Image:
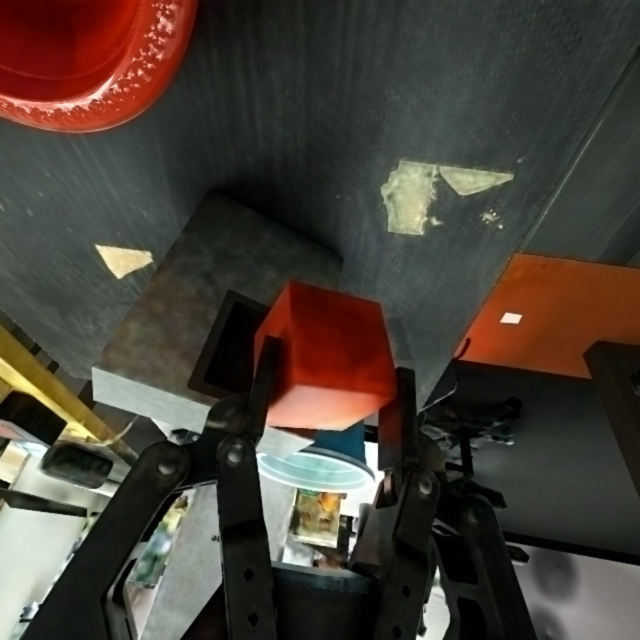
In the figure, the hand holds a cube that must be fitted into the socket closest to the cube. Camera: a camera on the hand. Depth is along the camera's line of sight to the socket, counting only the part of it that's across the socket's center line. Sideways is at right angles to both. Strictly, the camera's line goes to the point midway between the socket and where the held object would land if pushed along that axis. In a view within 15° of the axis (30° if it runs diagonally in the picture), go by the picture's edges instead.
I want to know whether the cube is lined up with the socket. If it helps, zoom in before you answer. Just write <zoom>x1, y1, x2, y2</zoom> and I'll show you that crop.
<zoom>50, 200, 410, 560</zoom>
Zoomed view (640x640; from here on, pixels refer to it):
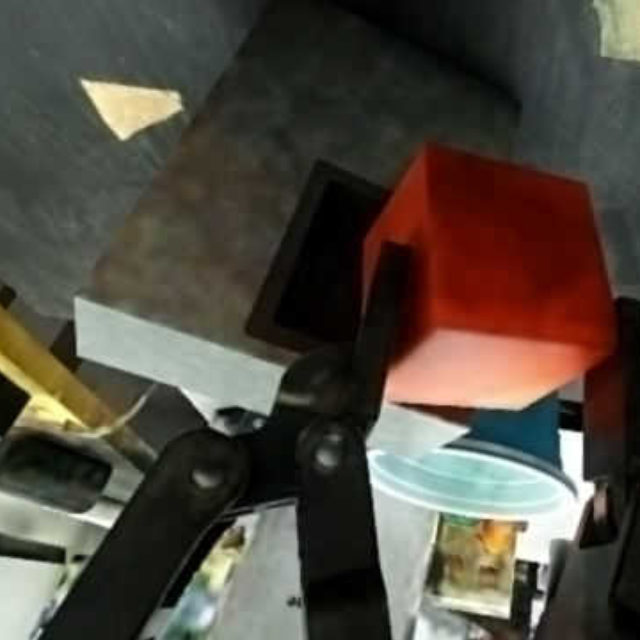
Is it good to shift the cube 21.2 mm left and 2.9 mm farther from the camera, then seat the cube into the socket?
Not yet. Turn the cube 14° clockwise, as seen from its tail end. Then make that move, and push it straight in.
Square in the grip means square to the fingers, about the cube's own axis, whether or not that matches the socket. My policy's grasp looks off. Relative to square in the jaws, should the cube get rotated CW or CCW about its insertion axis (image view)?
CW
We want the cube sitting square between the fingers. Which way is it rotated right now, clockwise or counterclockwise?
Right now it's rotated counterclockwise, by 11°.
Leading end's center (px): (440, 324)
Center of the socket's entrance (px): (384, 276)
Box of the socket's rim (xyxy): [269, 178, 473, 385]
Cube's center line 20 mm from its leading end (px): (471, 294)
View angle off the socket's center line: 33°
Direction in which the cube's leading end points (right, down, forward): [-0.46, 0.52, 0.72]
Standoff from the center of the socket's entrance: 6.9 mm
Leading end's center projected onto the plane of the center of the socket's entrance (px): (430, 332)
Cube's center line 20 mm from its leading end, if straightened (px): (472, 295)
